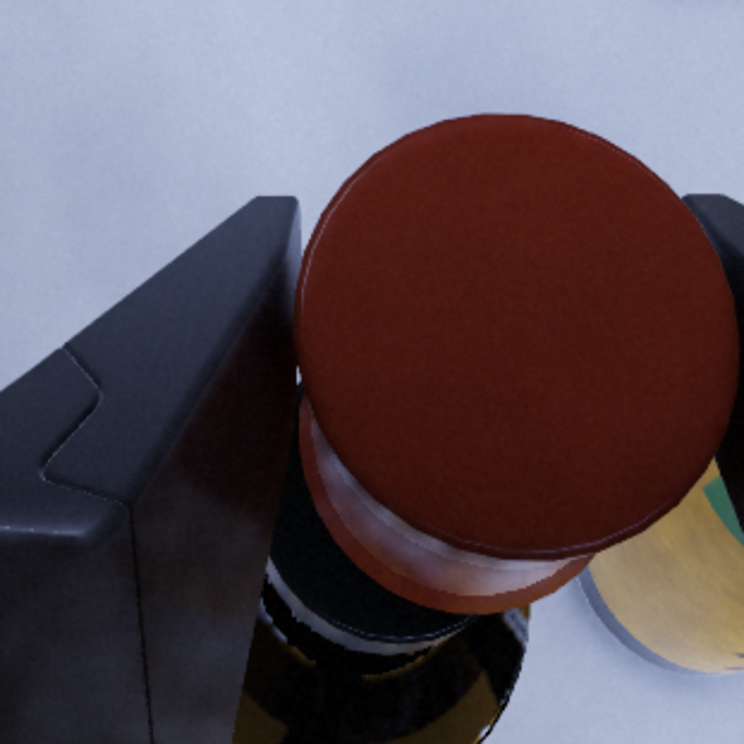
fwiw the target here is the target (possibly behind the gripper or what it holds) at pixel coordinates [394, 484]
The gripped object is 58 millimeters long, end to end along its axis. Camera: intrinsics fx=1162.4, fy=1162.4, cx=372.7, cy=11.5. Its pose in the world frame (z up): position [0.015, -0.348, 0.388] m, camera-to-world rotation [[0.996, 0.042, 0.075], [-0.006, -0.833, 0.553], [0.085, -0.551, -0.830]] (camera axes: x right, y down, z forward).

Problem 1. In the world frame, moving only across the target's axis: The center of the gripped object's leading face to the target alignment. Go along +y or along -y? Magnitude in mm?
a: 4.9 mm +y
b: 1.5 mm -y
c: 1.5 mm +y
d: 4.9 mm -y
d
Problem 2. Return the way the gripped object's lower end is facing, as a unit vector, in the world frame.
[0.09, 0.09, -0.99]
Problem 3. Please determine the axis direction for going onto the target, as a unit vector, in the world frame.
[0.00, 0.00, -1.00]
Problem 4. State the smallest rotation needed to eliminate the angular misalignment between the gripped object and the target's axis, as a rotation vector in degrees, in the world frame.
[-5, 5, 0]
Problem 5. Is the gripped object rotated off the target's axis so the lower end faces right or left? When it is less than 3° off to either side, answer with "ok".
right
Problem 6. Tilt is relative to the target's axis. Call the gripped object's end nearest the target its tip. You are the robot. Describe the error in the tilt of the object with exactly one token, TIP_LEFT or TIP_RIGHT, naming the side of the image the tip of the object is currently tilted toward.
TIP_RIGHT
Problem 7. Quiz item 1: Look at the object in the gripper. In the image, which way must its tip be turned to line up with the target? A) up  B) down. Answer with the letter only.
B
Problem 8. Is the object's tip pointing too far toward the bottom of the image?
No
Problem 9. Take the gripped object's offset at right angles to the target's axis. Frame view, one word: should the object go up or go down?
down
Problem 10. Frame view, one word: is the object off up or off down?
up
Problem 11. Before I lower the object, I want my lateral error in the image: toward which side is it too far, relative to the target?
The right.
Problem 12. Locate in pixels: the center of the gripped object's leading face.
(464, 428)
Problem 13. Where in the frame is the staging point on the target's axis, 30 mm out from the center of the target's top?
(425, 418)
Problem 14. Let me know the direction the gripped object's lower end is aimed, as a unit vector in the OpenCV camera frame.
[0.00, 0.47, 0.88]
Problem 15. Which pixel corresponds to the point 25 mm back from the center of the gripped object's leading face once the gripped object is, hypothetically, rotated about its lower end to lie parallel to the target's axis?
(502, 363)
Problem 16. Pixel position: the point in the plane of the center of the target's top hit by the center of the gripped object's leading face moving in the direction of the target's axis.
(456, 442)
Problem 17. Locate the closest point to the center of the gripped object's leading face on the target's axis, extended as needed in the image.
(400, 471)
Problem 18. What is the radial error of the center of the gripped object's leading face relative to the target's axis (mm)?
9.1 mm
